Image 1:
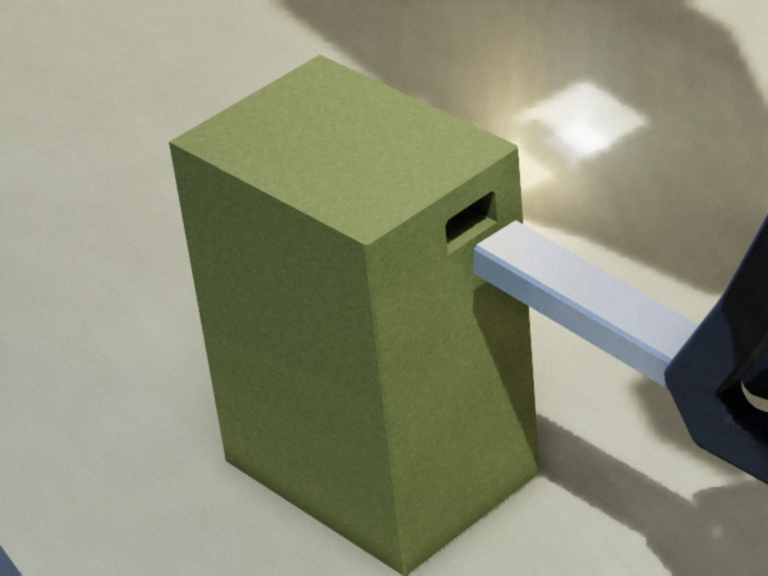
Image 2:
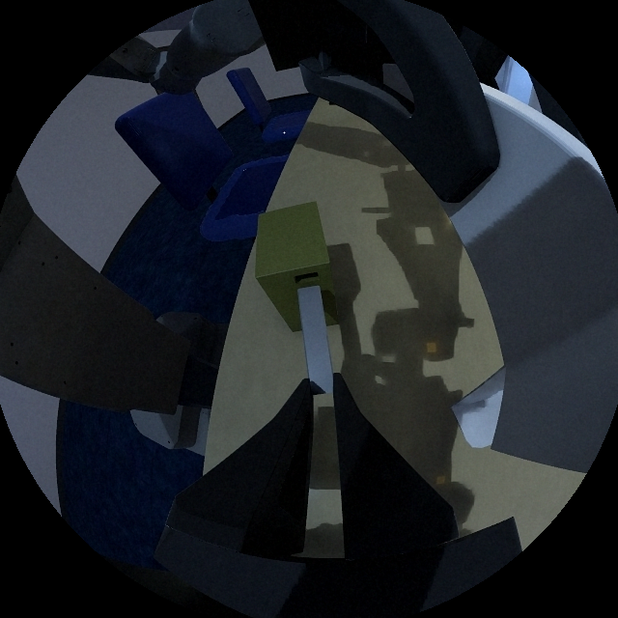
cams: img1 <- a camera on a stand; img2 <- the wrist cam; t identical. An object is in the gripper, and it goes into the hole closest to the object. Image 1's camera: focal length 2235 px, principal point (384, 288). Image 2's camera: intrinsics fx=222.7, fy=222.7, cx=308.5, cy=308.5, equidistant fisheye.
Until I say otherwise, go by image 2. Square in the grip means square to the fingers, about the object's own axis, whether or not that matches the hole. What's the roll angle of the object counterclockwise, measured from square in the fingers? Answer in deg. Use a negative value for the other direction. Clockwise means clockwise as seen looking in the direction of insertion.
-2
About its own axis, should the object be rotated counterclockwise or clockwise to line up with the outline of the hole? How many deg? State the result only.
counterclockwise, 3 degrees
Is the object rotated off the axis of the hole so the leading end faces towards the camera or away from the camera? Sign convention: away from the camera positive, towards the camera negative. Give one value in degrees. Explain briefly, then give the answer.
If it were straight, the object would be seen about 58° from end-on
It's seen about 62° from end-on
Its tail end leans 62 - 58 = 4° away from the camera, so its leading end points towards the camera
Answer: -4
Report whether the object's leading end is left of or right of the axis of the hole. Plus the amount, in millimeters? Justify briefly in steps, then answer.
Leading end at (308, 289), hole at (306, 278)
Gap along the axis ≈ 5.6 mm
Pushed straight in, it lands at (307, 281)
Its miss has a component of 0.9 px right
Scale that way ≈ 1.89 px/mm
Offset = 0.9 / 1.89 = 0.5 mm
Answer: right, 0.5 mm
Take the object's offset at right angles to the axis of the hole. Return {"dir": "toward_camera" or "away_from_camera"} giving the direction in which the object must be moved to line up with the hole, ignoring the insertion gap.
{"dir": "toward_camera"}
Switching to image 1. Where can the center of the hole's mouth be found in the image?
(471, 222)
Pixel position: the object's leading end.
(495, 245)
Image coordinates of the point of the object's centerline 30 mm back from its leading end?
(624, 320)
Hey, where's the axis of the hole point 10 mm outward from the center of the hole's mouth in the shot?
(512, 242)
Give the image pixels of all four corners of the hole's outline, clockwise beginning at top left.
(444, 221), (494, 189), (497, 222), (447, 255)
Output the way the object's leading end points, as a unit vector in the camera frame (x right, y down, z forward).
[-0.71, -0.44, 0.55]
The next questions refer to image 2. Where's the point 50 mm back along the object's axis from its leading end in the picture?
(322, 387)
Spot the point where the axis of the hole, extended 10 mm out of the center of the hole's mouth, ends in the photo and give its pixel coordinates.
(308, 294)
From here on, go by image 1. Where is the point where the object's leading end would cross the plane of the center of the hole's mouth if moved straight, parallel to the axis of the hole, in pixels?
(473, 234)
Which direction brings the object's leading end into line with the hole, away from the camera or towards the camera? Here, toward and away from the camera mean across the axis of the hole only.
towards
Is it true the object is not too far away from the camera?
No
